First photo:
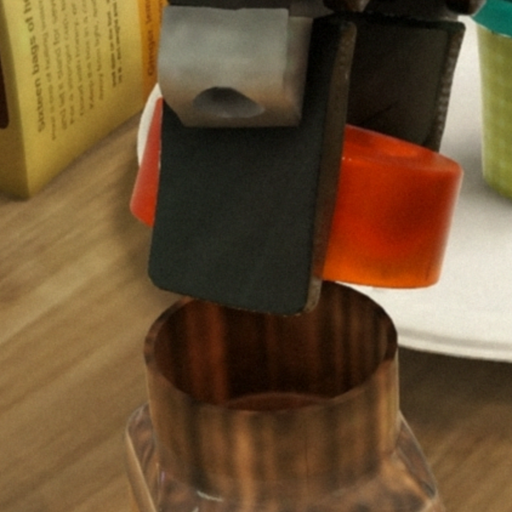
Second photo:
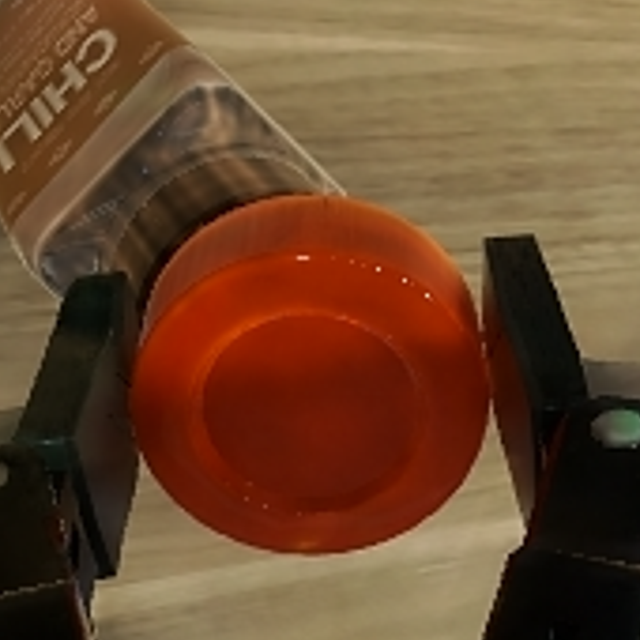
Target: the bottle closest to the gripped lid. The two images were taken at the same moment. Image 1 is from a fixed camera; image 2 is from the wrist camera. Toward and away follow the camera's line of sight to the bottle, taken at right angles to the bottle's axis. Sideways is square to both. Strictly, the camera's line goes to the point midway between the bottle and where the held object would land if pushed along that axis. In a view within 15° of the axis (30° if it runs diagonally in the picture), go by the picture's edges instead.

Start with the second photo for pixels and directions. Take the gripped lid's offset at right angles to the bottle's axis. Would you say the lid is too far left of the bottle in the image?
No

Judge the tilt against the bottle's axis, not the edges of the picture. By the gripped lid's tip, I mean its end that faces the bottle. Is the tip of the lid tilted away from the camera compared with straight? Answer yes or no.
yes

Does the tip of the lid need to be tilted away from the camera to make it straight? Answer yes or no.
no

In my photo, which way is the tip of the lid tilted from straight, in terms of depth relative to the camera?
Away from the camera

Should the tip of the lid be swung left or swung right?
It should be swung left.

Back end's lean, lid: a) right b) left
b

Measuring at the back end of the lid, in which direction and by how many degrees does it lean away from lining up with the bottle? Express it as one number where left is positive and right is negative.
+19°

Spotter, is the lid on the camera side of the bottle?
Yes
